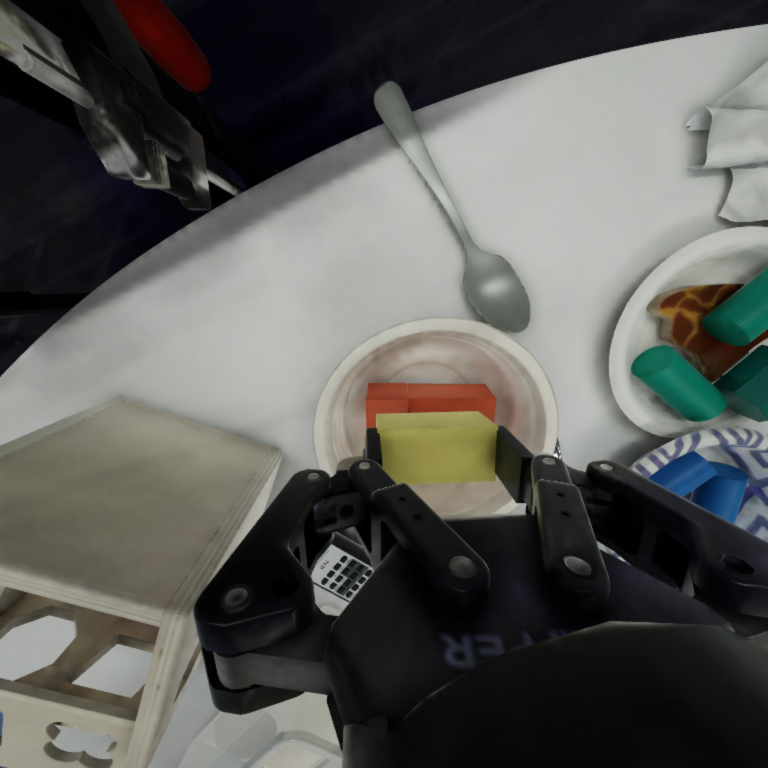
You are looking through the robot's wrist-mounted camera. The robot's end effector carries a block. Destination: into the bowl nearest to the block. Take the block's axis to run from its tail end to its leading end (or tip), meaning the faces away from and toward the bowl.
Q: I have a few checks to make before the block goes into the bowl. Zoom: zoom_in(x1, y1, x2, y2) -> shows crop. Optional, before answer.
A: zoom_in(200, 200, 610, 610)
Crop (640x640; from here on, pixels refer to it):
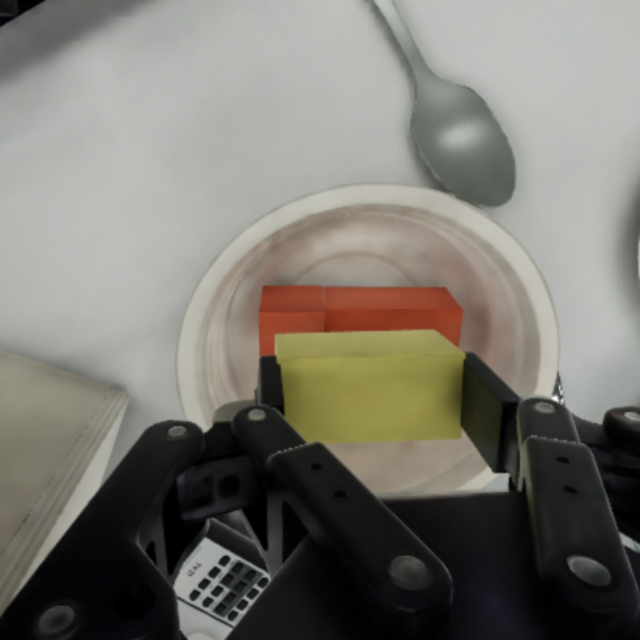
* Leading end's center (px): (354, 368)
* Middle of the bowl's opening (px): (367, 375)
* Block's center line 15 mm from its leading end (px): (362, 383)
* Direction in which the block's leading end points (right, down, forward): [-0.05, -0.18, 0.98]
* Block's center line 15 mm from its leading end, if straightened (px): (360, 388)
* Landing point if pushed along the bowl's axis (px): (350, 352)
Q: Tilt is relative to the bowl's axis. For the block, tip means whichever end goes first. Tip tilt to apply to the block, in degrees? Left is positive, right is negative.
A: -5°
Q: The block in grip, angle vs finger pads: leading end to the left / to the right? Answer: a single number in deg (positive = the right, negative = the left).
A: -1
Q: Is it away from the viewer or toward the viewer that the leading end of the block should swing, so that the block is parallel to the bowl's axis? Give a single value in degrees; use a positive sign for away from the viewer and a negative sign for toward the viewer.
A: -6
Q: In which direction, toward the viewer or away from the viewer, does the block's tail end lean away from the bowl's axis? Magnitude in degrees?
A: Toward, 6°
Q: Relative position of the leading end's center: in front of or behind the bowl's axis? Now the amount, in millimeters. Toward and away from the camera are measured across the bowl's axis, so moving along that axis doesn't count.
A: In front, 12.1 mm
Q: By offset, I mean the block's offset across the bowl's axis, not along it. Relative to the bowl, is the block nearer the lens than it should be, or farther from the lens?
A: Nearer
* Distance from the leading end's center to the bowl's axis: 12.7 mm
